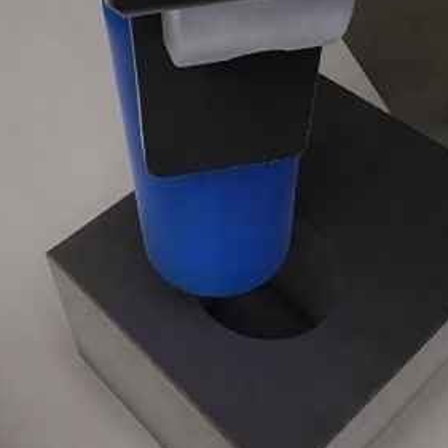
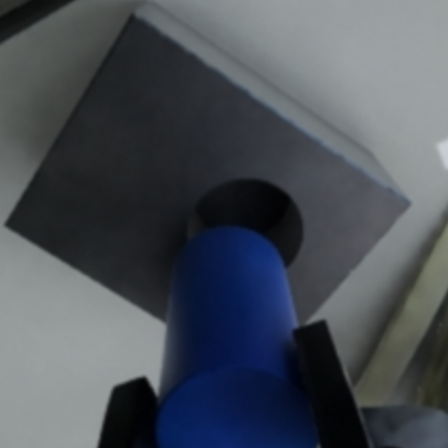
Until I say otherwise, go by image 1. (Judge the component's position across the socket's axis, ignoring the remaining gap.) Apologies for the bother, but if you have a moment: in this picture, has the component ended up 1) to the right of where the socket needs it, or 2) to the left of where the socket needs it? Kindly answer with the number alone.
2
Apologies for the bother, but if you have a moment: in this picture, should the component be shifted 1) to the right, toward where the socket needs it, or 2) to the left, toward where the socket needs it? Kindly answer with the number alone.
1
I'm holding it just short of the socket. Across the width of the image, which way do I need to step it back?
To the right.
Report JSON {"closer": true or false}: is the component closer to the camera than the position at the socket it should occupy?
{"closer": false}
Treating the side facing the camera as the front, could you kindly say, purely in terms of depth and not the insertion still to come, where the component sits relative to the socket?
Behind it
